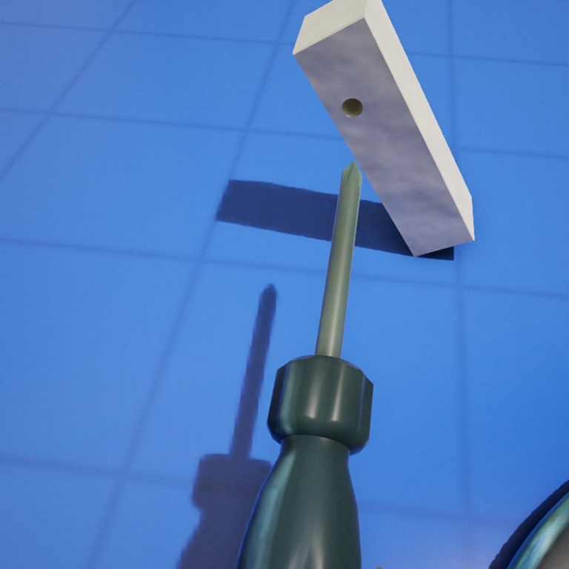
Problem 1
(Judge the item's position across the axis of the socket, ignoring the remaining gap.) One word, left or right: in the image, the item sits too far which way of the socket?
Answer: right

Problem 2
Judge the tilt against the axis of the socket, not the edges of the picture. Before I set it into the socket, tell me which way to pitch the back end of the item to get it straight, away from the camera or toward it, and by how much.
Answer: Toward the camera by 6°
